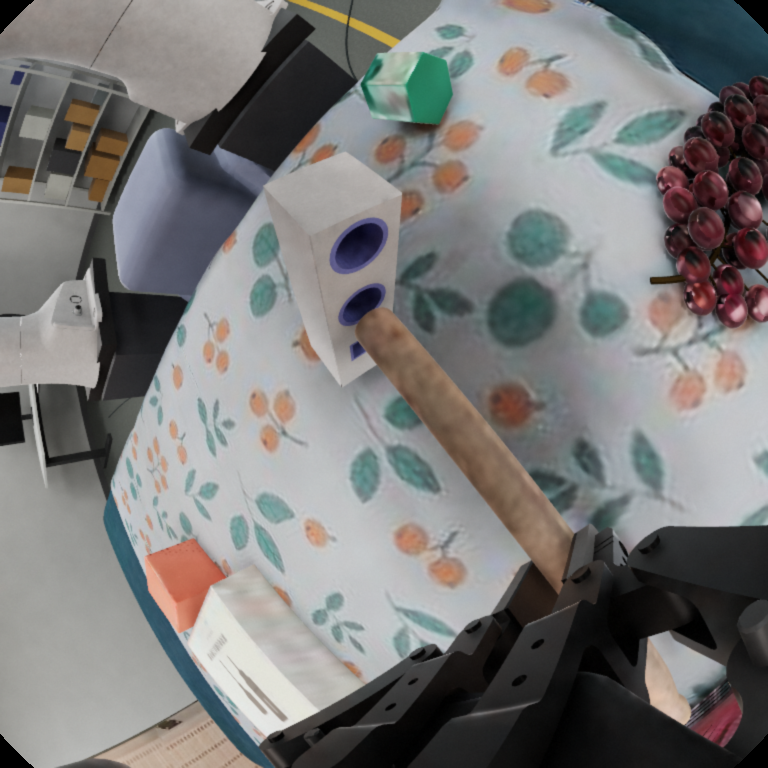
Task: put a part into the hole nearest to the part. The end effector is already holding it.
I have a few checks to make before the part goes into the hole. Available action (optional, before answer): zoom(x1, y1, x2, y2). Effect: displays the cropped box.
zoom(280, 270, 470, 460)
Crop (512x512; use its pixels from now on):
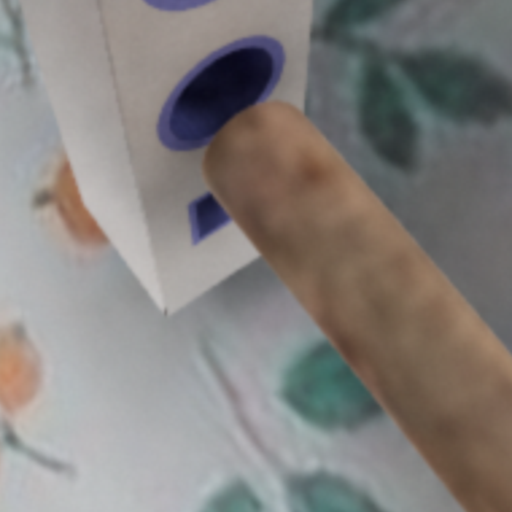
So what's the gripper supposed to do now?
Shift the part 1.6 mm right and 1.7 mm to the near side. Then slide it straight in.
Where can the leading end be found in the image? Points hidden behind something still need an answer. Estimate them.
[237, 129]
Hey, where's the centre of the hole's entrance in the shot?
[222, 95]
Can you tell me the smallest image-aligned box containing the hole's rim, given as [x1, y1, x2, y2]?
[169, 46, 273, 141]
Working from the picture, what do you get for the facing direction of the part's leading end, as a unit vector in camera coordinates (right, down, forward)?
[-0.59, -0.75, 0.29]
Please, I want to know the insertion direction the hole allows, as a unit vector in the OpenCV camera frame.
[-0.59, -0.75, 0.29]
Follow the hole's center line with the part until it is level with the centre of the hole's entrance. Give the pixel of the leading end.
[217, 106]
